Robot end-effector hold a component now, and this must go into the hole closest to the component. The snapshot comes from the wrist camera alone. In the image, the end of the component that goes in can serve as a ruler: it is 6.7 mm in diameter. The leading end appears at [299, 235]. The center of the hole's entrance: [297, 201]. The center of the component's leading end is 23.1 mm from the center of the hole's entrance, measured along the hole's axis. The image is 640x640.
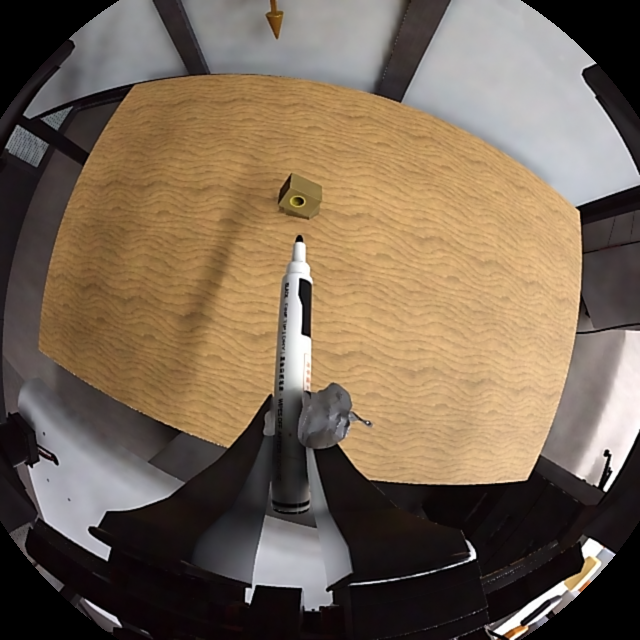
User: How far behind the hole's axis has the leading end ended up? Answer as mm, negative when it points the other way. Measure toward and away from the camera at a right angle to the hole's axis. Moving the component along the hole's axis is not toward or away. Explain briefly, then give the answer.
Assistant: Leading end at [299, 235], hole at [297, 201]
Gap along the axis ≈ 23.1 mm
Pushed straight in, it lands at [301, 206]
Its miss has a component of 4.5 px away from the viewer
Scale that way ≈ 1.23 px/mm
Offset = 4.5 / 1.23 = 3.7 mm
Answer: 3.7
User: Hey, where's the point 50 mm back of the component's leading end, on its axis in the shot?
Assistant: [294, 323]
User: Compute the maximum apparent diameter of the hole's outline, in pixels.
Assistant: 13 px
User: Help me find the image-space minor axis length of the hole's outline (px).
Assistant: 9 px
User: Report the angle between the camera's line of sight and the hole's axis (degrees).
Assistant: 42°
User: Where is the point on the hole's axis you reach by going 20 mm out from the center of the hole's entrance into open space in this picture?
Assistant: [295, 226]
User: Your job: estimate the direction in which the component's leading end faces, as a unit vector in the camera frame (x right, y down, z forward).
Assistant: [0.01, -0.93, 0.37]
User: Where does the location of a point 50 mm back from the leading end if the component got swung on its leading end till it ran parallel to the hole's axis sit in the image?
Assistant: [295, 323]
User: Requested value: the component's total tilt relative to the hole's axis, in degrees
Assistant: 0°
